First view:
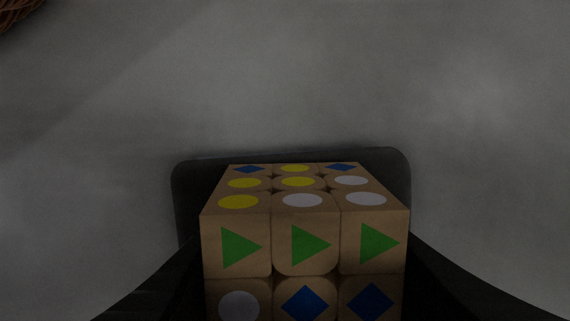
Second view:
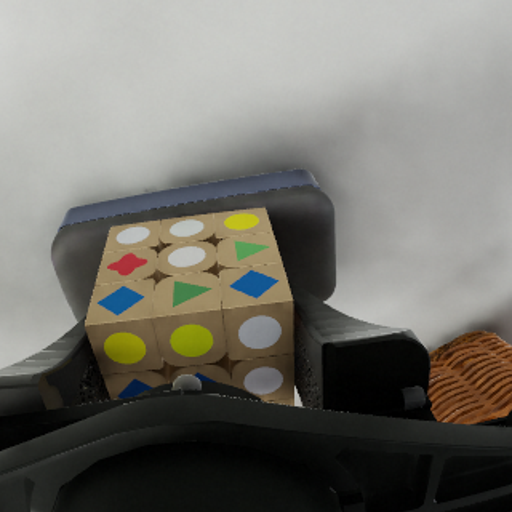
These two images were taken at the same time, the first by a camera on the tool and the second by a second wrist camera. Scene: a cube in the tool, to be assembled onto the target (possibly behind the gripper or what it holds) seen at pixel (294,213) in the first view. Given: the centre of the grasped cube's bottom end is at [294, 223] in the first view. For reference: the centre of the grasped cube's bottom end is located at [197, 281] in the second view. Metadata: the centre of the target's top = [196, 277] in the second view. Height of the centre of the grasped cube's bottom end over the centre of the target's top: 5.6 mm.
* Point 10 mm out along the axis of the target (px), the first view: [295, 221]
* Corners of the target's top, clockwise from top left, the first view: [170, 168], [410, 151], [411, 256], [182, 273]
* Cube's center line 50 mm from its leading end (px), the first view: [304, 293]
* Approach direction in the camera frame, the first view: [-0.02, -0.15, 0.99]
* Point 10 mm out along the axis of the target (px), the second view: [197, 293]
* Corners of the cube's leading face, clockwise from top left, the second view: [110, 226], [265, 206], [273, 328], [140, 343]
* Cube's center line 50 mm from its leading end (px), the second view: [199, 373]
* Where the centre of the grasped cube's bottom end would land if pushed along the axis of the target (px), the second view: [196, 272]
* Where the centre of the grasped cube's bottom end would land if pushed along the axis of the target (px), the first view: [293, 219]
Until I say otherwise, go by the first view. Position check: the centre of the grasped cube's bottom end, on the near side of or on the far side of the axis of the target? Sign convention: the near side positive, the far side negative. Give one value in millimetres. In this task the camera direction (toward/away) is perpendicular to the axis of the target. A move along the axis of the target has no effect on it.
-2.4
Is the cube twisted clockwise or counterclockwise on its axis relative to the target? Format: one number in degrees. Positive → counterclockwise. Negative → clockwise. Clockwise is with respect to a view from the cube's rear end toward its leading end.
-3
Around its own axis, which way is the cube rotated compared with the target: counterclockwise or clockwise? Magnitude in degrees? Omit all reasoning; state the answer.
Clockwise, 3°
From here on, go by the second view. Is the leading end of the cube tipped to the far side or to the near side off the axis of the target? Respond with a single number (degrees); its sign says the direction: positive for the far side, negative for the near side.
5
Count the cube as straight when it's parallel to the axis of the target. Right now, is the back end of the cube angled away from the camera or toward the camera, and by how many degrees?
Toward the camera, 5 degrees
